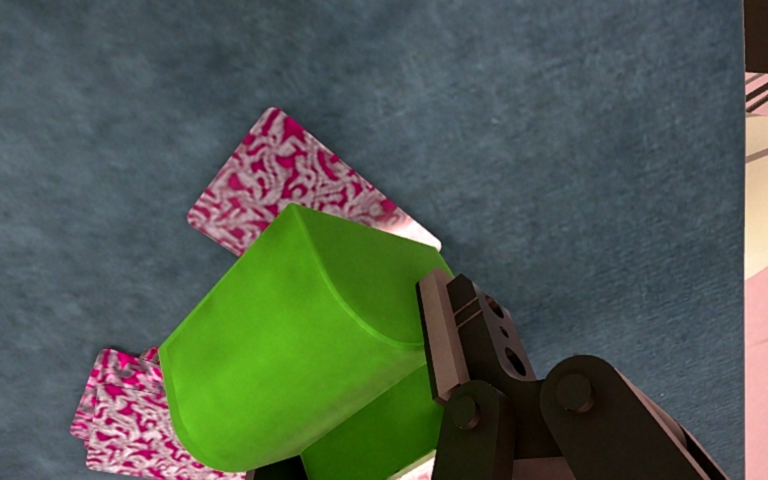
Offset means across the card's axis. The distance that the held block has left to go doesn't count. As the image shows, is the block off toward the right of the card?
No
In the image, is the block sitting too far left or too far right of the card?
Left
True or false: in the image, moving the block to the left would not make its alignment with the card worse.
False
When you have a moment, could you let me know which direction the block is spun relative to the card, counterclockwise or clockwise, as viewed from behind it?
Counterclockwise
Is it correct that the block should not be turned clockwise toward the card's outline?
No
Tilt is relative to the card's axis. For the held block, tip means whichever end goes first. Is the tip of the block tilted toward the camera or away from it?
toward
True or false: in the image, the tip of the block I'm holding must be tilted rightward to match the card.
True
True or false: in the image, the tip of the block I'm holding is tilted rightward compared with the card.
False
